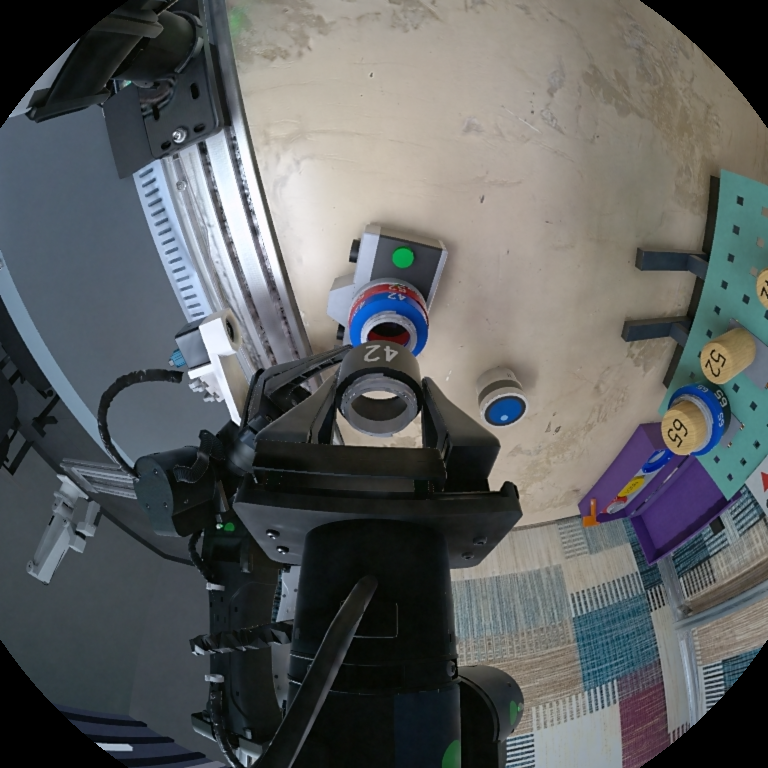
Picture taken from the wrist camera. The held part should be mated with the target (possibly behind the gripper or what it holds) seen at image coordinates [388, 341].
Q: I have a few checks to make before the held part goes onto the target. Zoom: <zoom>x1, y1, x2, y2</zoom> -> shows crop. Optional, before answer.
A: <zoom>260, 260, 460, 460</zoom>
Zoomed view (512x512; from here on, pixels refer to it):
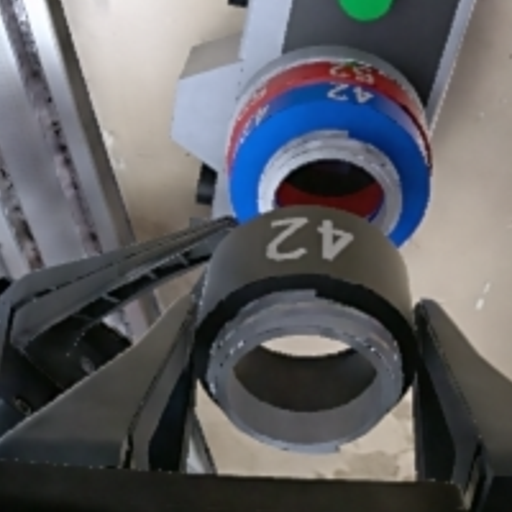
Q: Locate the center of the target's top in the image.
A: (329, 208)
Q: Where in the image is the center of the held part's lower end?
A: (307, 290)
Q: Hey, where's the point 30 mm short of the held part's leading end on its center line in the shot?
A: (304, 376)
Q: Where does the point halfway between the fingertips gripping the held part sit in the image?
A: (306, 321)
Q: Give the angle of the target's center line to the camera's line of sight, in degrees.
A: 33 deg
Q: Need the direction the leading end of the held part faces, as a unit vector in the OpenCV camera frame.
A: [0.01, -0.65, 0.76]
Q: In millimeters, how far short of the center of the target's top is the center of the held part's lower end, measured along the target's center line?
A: 41.9 mm
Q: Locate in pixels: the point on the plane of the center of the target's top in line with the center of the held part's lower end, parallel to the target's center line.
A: (312, 198)
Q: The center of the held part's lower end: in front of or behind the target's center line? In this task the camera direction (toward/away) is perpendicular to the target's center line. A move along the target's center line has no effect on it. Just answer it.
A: in front
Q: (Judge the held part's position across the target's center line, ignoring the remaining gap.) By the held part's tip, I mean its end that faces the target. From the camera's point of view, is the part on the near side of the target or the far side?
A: The near side.
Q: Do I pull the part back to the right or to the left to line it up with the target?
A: right
